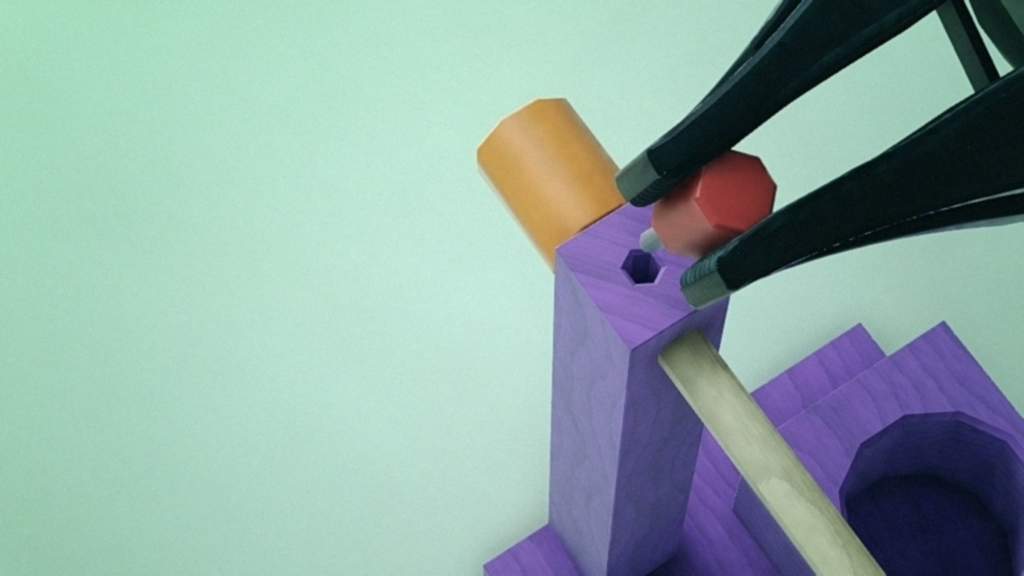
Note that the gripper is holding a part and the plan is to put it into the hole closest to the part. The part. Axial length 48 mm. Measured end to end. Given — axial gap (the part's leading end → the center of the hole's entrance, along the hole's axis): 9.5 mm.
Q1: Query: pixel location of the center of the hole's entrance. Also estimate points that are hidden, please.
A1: (643, 267)

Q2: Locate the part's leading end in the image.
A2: (645, 244)

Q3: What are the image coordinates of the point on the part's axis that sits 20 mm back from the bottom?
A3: (681, 223)

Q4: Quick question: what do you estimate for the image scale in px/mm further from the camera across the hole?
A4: 5.2

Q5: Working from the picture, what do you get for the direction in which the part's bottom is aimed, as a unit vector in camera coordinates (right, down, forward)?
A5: [-0.24, 0.15, 0.96]

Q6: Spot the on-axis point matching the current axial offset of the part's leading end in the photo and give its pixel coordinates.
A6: (645, 245)

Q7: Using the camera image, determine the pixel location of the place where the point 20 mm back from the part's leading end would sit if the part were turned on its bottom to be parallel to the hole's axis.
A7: (651, 195)

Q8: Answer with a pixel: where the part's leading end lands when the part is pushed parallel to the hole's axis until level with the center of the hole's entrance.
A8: (643, 266)

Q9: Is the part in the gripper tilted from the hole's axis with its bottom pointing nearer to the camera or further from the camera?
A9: Further

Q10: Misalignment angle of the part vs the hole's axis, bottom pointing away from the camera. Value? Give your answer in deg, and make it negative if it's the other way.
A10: +12
